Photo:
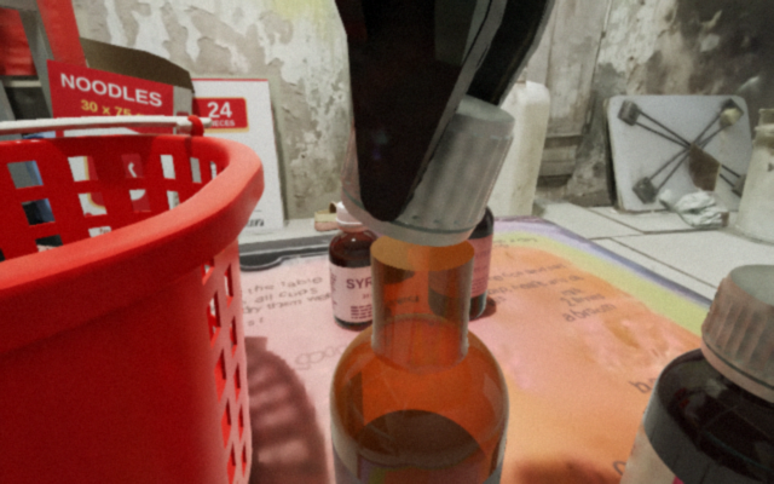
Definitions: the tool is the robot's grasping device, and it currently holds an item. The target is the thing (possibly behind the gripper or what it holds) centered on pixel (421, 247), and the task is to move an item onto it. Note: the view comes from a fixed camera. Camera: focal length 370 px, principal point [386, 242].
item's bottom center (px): [406, 210]
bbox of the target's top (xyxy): [369, 229, 474, 271]
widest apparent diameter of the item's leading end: 137 px
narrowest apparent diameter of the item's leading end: 56 px
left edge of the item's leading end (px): [341, 193]
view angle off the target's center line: 67 degrees
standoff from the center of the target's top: 8.6 mm
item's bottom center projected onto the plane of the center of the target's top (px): [406, 244]
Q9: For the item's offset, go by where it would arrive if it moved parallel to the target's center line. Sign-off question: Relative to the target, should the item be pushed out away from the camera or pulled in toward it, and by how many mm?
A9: In toward the camera, 1.7 mm
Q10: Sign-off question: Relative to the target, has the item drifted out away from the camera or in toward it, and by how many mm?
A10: Out away from the camera, 1.7 mm
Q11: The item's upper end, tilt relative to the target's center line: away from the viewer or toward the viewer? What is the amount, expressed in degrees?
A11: 7 degrees toward
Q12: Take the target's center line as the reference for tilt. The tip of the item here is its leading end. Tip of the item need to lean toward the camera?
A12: Yes
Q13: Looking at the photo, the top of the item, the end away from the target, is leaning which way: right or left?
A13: right
